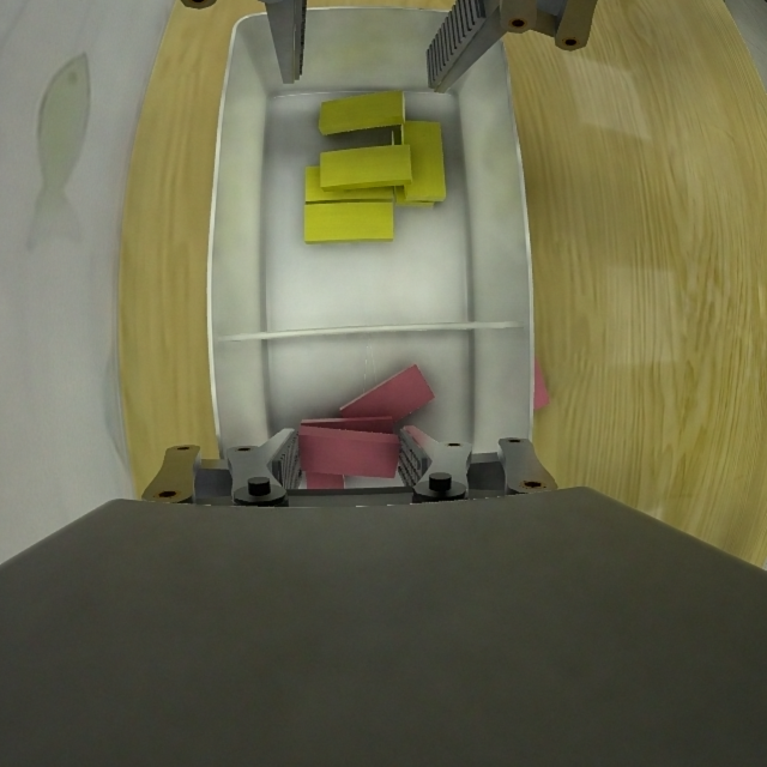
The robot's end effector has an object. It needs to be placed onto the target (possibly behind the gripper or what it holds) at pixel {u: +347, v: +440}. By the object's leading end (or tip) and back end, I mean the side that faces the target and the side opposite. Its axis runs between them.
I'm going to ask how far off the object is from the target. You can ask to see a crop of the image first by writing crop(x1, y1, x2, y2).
crop(260, 370, 410, 520)
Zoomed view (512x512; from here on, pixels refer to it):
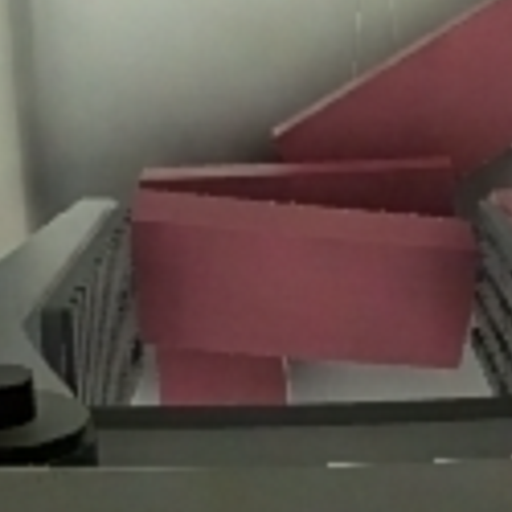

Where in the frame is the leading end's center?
(301, 267)

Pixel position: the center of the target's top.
(299, 240)

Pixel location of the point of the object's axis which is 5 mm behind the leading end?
(301, 288)

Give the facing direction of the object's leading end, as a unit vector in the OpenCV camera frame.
[-0.09, -0.43, 0.90]

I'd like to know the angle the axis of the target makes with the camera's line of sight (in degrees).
16°

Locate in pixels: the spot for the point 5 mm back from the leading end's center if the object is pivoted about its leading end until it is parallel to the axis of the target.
(300, 278)

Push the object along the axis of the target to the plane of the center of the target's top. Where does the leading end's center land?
(302, 240)

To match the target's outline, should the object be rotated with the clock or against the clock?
against

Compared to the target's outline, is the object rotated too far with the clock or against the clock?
with

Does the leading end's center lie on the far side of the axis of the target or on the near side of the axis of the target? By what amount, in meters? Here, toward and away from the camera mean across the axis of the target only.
0.0000 m

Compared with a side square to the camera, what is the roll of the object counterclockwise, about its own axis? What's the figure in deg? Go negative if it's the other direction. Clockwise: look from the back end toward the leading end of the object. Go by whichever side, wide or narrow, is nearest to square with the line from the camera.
-7

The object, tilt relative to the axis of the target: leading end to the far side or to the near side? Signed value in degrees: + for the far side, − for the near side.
-18

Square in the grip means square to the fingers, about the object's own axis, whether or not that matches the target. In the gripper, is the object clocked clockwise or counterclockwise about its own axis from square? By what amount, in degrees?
Clockwise, 8°
